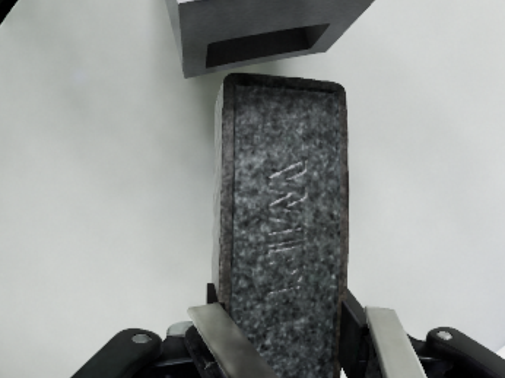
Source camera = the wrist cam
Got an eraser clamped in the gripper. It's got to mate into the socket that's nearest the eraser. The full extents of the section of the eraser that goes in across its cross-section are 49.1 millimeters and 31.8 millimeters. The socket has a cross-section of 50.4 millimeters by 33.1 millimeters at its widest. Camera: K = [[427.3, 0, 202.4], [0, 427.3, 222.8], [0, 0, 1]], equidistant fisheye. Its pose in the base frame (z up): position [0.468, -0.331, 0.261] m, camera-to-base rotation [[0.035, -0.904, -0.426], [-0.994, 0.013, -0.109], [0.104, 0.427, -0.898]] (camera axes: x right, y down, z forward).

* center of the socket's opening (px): x=264, y=45
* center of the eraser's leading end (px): x=277, y=88
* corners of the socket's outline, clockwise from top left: x=207, y=43, x=331, y=22, x=310, y=49, x=205, y=68
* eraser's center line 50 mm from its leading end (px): x=277, y=209
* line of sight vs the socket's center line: 73°
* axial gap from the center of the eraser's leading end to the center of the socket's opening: 19 mm
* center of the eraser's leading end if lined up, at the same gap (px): x=276, y=88
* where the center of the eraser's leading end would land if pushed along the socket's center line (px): x=265, y=45
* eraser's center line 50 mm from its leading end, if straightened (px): x=305, y=206
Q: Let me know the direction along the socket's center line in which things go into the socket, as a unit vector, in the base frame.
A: [0.90, 0.23, -0.38]
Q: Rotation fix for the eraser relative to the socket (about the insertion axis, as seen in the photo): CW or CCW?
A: CCW
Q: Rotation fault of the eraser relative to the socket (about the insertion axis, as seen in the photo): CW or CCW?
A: CW
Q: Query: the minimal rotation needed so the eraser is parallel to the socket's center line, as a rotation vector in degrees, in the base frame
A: [7, -5, 14]
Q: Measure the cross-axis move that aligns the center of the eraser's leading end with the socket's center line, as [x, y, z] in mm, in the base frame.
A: [-0.1, 0.1, -0.2]
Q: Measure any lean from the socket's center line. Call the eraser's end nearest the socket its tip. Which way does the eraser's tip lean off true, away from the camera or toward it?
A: Away
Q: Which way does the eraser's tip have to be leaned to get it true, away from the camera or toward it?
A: Toward
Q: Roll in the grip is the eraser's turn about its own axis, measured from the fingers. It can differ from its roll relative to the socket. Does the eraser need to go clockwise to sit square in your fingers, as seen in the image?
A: No
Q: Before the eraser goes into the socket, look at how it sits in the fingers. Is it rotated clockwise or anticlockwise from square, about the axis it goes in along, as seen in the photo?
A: It's rotated clockwise from square.
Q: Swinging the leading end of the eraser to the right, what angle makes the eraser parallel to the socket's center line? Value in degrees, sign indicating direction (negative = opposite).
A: -13
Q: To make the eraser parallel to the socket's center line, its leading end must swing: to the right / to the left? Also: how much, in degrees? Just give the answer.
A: left, 13°
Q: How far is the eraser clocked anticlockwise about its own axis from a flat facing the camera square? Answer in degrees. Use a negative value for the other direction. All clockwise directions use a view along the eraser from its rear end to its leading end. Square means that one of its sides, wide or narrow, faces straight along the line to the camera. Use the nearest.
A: -14
